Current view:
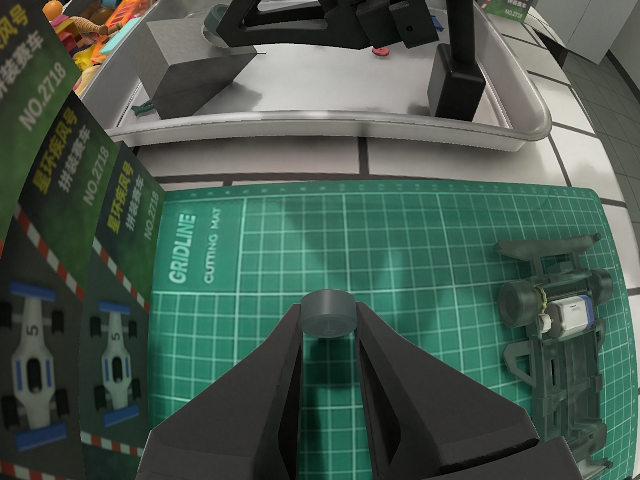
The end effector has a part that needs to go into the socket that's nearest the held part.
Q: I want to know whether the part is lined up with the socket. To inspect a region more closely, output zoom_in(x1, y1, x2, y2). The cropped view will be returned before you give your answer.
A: zoom_in(150, 0, 250, 100)
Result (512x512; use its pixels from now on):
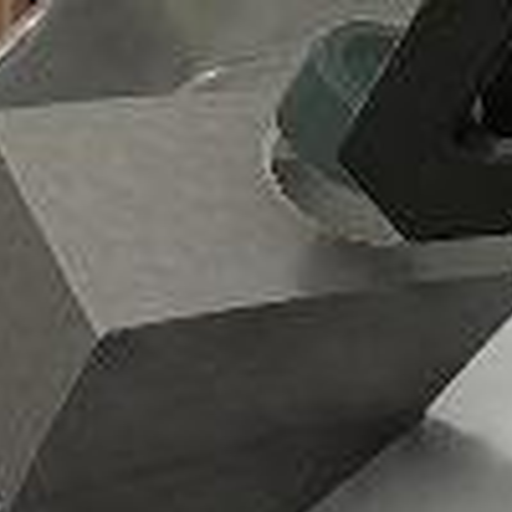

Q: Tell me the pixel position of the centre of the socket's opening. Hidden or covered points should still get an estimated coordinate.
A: (351, 180)

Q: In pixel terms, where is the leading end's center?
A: (357, 142)

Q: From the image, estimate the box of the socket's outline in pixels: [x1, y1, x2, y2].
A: [271, 119, 428, 244]

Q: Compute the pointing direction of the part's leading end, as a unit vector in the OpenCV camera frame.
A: [-0.64, 0.26, 0.72]

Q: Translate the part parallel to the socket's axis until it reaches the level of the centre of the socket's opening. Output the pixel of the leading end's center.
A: (317, 195)

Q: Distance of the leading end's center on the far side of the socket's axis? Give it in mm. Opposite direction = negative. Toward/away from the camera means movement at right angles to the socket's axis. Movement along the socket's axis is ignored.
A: -6.4

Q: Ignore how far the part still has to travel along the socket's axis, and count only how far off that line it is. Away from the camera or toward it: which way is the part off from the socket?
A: toward

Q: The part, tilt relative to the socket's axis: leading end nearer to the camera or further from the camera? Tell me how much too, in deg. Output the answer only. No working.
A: 1 degree nearer

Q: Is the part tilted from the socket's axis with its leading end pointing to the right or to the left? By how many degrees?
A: 4 degrees right

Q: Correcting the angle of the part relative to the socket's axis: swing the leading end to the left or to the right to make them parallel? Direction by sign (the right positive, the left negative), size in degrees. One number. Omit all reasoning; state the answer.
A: -4
